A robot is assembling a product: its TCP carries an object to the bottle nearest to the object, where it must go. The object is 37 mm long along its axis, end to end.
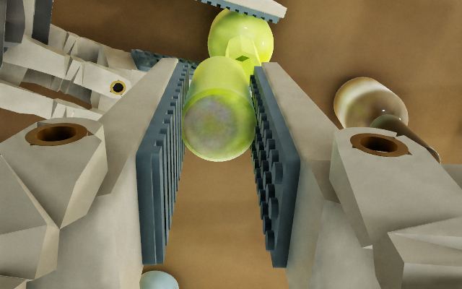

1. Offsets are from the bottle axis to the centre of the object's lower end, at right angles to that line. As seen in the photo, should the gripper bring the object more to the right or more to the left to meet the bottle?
It should bring it more to the right.
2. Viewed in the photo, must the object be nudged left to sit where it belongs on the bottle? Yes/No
No
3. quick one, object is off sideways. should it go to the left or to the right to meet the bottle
to the right
